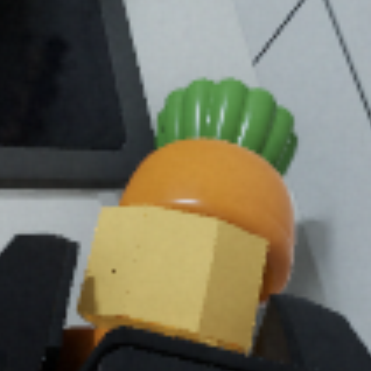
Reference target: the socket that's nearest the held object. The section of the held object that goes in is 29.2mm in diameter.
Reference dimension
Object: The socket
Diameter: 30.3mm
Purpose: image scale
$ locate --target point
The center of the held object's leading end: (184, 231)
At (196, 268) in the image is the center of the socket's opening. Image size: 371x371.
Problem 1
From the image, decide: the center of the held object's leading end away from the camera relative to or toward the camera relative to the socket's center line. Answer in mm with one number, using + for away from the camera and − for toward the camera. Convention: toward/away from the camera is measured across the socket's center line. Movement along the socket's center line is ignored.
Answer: -20.9
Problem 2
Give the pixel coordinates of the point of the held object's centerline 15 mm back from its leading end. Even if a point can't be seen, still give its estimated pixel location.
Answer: (166, 318)
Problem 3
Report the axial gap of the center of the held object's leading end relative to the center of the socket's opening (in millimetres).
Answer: 6.2 mm
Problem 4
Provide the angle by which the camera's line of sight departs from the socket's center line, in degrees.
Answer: 58°
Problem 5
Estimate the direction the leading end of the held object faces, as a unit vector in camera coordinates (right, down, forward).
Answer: [0.20, -0.89, 0.41]
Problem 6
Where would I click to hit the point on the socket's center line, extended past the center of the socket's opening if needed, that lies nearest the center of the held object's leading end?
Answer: (190, 296)
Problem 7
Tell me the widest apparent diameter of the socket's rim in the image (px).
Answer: 157 px
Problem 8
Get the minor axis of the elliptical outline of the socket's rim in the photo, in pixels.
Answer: 84 px
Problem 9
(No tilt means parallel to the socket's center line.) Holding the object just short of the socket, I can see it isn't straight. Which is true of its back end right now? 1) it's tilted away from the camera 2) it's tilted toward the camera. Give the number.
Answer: 1
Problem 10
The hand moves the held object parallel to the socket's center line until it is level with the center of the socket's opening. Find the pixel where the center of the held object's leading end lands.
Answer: (191, 203)
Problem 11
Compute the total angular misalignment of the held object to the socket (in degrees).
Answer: 22°
